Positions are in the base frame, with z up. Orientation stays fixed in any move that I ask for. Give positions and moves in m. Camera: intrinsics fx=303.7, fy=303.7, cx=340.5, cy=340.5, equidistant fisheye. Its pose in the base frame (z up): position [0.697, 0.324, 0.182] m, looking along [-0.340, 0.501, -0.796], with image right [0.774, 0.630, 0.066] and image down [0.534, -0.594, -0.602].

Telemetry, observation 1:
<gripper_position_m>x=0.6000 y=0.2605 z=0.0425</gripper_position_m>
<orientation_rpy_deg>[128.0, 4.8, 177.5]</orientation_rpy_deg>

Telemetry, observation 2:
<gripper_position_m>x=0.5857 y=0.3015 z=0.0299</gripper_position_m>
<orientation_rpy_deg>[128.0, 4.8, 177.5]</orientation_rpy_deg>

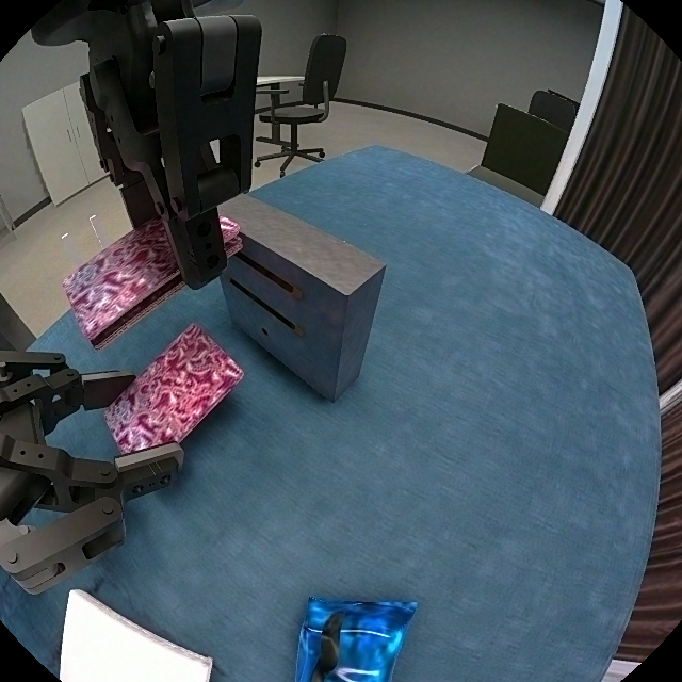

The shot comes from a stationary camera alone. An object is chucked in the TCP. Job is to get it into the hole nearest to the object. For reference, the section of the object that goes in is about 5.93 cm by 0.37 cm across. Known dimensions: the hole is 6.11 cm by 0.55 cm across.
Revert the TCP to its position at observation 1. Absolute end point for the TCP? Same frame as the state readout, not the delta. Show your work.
Now at x=0.5857 y=0.3015 z=0.0299
Move by x=0.0143 y=-0.0410 z=0.0126
x: 0.5857 + 0.0143 = 0.6000
y: 0.3015 - 0.0410 = 0.2605
z: 0.0299 + 0.0126 = 0.0425
Answer: x=0.6000 y=0.2605 z=0.0425
